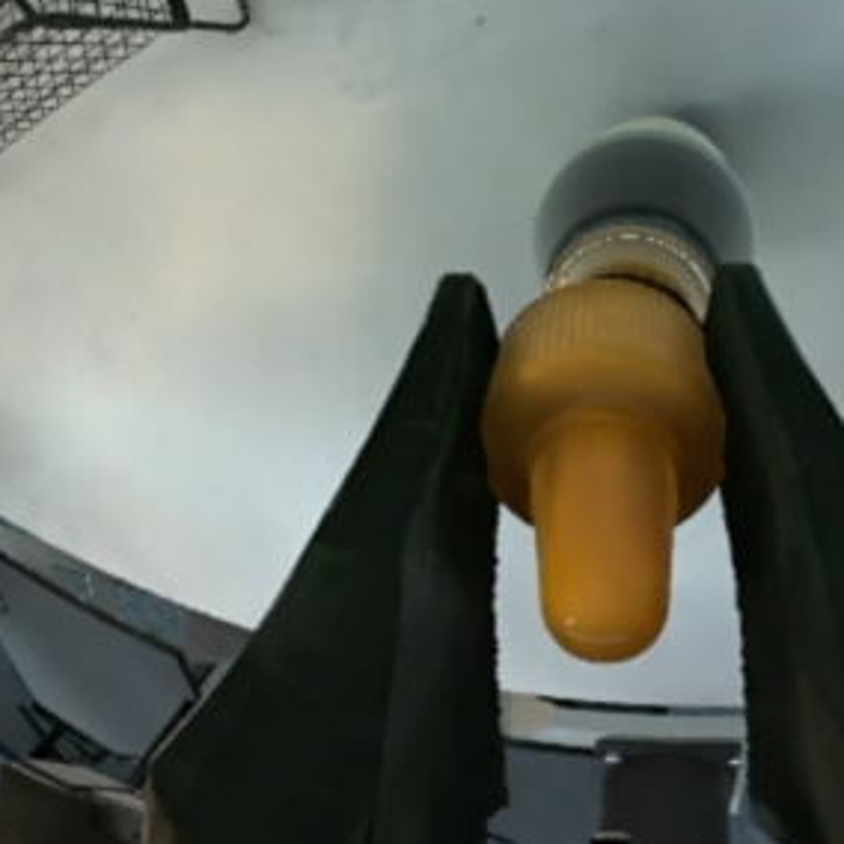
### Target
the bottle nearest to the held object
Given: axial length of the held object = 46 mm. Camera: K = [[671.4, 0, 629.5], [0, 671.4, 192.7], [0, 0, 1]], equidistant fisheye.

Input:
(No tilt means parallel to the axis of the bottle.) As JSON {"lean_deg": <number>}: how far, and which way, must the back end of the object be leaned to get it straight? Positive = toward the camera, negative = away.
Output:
{"lean_deg": 5}
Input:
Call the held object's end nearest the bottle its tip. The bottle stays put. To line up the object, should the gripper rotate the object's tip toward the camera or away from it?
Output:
Rotate the tip 5° away from the camera.
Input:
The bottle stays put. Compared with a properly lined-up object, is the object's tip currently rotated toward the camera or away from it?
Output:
The tip is rotated 5° toward the camera.
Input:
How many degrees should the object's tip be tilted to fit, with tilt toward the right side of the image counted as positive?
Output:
7°
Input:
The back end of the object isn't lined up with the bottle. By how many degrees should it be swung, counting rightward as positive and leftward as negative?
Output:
-7°
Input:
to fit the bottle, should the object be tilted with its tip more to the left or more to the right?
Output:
right
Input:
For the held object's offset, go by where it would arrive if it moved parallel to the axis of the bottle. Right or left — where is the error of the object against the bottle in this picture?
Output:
Left
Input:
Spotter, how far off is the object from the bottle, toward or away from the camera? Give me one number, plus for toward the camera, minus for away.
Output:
-1.9 mm
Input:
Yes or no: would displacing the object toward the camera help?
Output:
Yes
